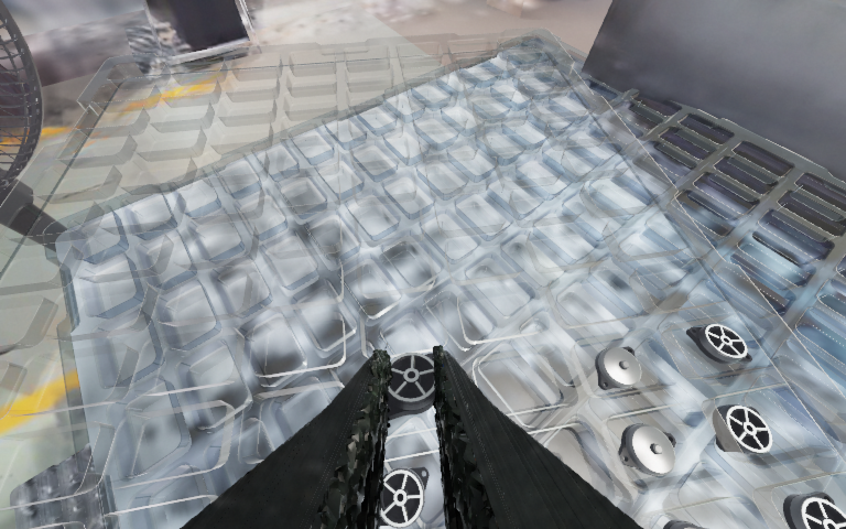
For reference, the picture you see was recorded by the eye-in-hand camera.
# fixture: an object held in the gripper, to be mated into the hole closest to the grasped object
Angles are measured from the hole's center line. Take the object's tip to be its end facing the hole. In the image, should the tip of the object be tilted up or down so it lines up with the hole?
up
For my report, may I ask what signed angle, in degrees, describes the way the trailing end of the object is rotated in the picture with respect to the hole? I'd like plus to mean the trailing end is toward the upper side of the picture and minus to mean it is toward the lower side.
+22°
